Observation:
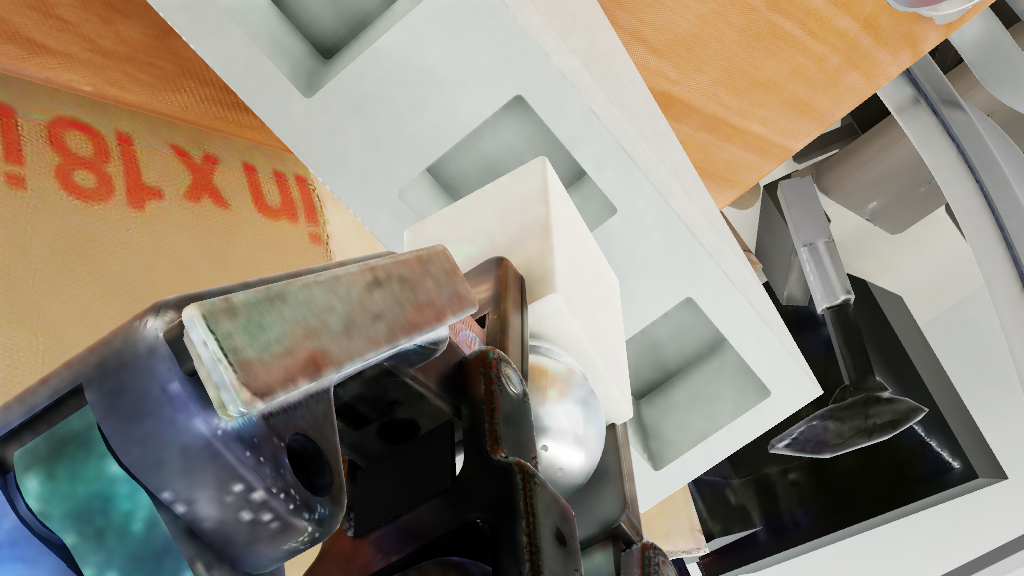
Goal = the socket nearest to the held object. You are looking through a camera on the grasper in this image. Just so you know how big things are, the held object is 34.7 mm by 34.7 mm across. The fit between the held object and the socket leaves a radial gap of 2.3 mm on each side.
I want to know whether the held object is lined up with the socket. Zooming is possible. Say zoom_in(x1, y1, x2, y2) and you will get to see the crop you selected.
zoom_in(220, 0, 710, 490)
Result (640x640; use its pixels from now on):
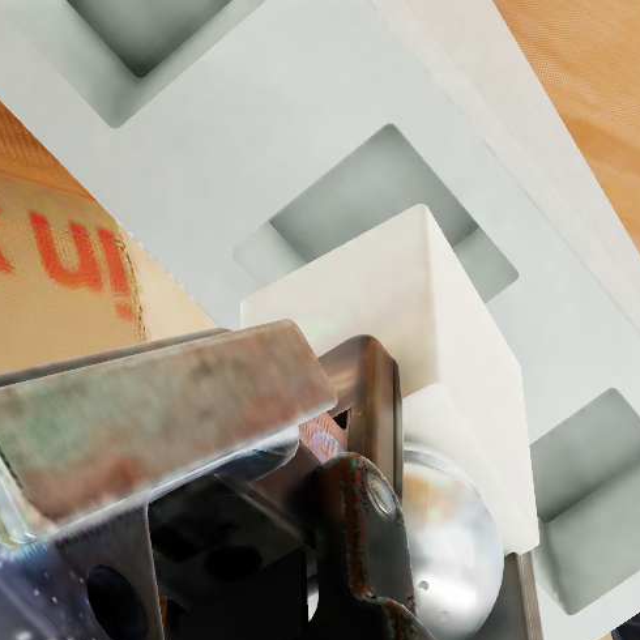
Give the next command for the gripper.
Twist the held object 10° counterclockwise, as seen from its tail end. Then guide it straight in.
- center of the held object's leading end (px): [382, 334]
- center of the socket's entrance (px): [376, 264]
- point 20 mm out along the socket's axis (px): [379, 305]
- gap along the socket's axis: 33.3 mm
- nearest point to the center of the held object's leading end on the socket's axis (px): [382, 336]
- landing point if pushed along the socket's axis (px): [376, 262]
